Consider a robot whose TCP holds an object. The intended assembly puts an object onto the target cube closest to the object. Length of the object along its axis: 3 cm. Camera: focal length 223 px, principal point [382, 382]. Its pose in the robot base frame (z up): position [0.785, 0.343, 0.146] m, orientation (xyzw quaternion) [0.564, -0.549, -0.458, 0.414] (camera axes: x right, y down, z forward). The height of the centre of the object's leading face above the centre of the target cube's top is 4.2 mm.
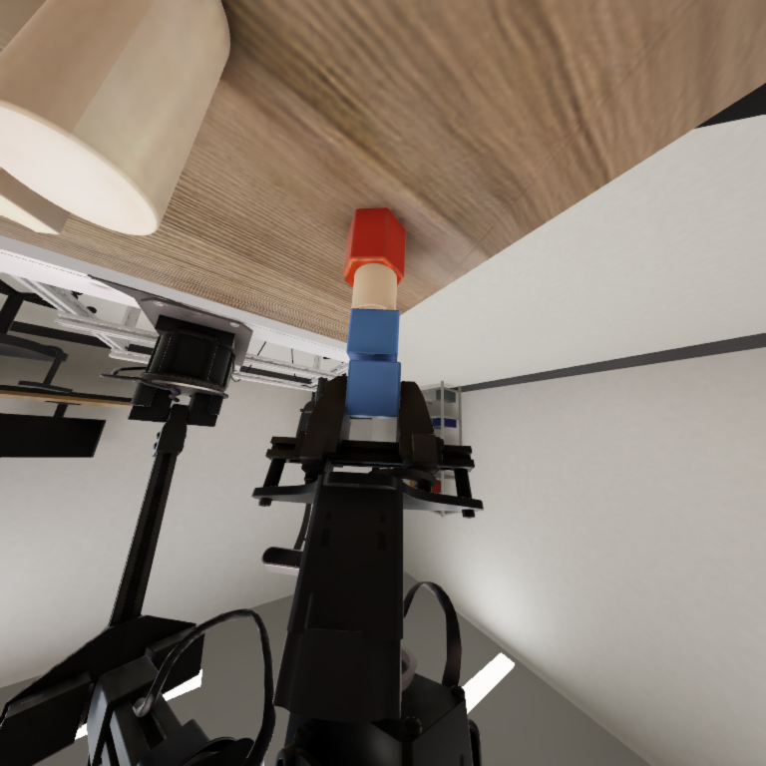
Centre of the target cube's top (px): [373, 361]
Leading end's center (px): [375, 367]
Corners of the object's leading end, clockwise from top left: [348, 358], [401, 361], [397, 374], [355, 372]
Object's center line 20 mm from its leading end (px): [374, 399]
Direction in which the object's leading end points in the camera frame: [0.05, -0.98, 0.20]
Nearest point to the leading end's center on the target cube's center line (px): [372, 368]
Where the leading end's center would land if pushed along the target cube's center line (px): [376, 360]
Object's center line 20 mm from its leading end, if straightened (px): [373, 399]

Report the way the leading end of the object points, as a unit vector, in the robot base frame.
[0.04, 0.01, -1.00]

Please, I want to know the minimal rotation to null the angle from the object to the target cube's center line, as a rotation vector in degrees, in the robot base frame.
[-1, 2, 0]

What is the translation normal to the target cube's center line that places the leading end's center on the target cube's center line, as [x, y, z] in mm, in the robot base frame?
[-2.3, 2.0, 0.0]

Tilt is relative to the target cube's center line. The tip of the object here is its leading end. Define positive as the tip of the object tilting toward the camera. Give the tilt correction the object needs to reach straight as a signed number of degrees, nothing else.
-2

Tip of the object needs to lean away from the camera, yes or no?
Yes

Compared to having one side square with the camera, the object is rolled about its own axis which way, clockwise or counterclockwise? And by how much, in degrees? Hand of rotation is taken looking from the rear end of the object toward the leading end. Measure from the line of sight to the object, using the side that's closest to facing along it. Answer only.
2 degrees counterclockwise

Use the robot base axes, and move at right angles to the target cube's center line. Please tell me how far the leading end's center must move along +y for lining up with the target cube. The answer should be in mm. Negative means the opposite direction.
2
